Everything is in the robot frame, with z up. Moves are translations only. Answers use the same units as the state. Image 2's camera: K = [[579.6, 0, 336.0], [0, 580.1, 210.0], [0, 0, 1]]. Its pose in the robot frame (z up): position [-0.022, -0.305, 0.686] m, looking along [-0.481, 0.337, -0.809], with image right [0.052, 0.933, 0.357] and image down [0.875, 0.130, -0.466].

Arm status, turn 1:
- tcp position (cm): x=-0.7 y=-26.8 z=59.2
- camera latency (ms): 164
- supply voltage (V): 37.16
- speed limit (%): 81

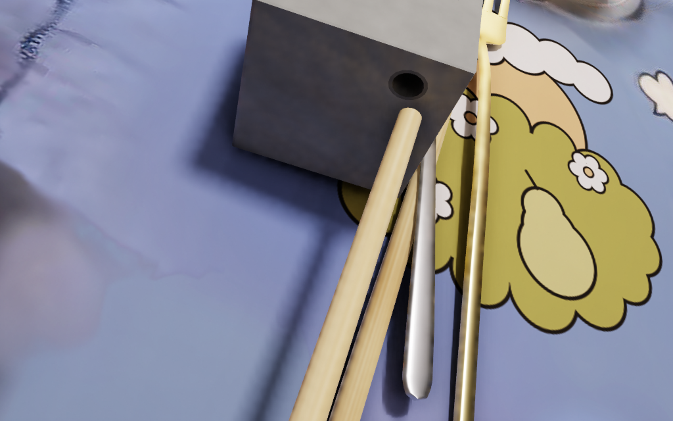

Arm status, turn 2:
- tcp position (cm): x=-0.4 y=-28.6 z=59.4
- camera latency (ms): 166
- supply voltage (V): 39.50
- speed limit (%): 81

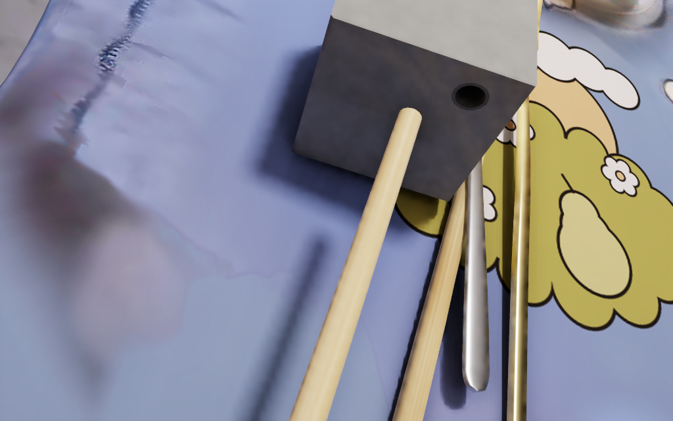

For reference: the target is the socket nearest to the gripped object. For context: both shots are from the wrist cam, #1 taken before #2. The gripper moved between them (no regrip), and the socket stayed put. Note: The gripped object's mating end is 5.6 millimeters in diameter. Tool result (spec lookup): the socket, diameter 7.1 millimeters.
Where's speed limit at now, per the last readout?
81%
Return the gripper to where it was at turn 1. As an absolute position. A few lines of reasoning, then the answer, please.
Now at x=-0.4 y=-28.6 z=59.4
Move by x=-0.3 y=1.8 z=-0.2
x: -0.4 - 0.3 = -0.7
y: -28.6 + 1.8 = -26.8
z: 59.4 - 0.2 = 59.2
Answer: x=-0.7 y=-26.8 z=59.2
